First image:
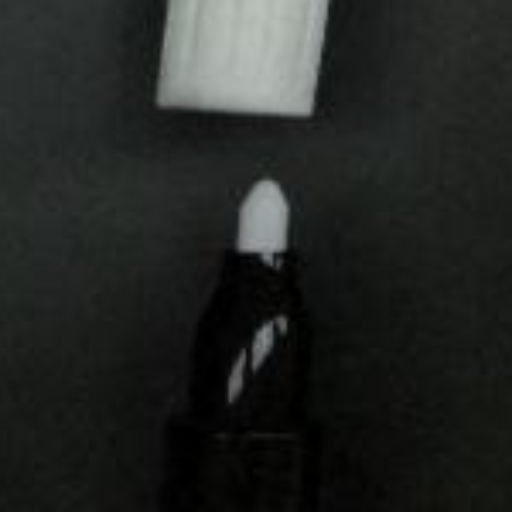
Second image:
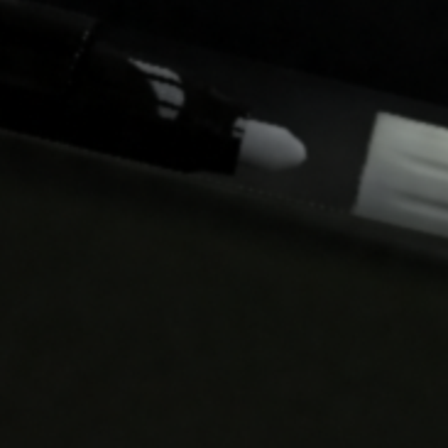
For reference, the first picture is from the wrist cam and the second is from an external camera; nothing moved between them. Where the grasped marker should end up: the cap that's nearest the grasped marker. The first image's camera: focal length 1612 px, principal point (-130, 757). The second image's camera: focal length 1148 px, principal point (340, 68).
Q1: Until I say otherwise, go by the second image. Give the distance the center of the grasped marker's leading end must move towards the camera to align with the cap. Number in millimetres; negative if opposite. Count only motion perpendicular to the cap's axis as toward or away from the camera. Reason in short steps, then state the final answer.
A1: The second image: leading end at (306, 157), cap at (359, 180)
The first image: leading end at (266, 178), cap at (232, 111)
Let g be the gap along the axis, d the offset away from the second image's camera, and s the offset downward in the second image
s ≈ -0.9 mm
In the second image it looks 5.2 mm out along the axis: 1.0 g = 5.2
In the first image it looks 3.8 mm across the axis (right is positive): -0.96 d + 0.28 s = 3.8
Solving: g = 5.2 mm, d = -4.2 mm
Answer: -4.2
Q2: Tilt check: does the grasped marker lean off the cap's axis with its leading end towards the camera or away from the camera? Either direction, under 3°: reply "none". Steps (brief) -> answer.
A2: Leading end at (306, 157)
20 mm back along its center line: (93, 103)
If it were straight, that would be at (96, 105)
The difference has a component of 3.6 px towards the camera
At about 2.54 px/mm, that's 3.6 / 2.54 = 1.4 mm
Its rear end leans asin(1.4 / 20) = 4° that way, so its leading end points away from the camera
Answer: away
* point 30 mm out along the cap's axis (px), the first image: (186, 447)
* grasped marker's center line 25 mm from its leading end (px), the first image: (243, 460)
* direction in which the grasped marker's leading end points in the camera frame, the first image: [0.00, -0.93, -0.36]
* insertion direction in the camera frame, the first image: [0.06, -0.92, -0.40]
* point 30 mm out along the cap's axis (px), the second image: (55, 105)
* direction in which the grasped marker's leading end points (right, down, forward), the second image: [0.97, 0.25, 0.04]
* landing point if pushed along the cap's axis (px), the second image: (361, 171)
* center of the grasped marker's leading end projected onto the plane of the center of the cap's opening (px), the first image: (276, 115)
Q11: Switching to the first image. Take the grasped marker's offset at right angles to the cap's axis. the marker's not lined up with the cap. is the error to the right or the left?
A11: to the right
